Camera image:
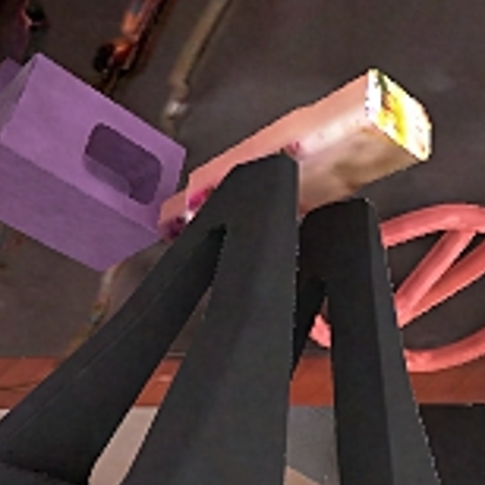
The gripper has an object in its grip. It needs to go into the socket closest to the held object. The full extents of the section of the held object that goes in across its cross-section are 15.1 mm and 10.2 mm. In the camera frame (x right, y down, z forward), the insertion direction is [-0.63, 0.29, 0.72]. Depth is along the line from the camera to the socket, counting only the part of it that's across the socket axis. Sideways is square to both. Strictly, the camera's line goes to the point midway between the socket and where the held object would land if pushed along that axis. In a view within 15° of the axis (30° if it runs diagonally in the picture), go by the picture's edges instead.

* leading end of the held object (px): (180, 226)
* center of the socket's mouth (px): (124, 164)
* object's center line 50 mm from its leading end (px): (355, 134)
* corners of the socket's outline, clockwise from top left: (96, 118), (164, 161), (151, 210), (78, 167)
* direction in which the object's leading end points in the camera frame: [-0.63, 0.27, 0.73]
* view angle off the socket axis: 41 deg
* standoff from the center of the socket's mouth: 2 mm
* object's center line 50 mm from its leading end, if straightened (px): (356, 129)
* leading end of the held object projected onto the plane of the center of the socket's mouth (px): (175, 229)
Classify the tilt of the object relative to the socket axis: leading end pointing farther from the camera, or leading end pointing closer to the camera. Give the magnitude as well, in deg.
farther, 1 deg
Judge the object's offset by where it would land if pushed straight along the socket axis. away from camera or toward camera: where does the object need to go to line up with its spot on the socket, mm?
toward camera, 2 mm
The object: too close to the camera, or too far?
Too far
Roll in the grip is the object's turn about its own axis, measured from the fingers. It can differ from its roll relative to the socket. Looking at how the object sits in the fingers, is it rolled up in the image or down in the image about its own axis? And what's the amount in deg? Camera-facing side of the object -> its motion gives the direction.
down, 1 deg
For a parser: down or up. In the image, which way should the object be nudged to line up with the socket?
up
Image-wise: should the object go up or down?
Up
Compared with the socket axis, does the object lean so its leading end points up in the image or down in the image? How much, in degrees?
up, 1 deg
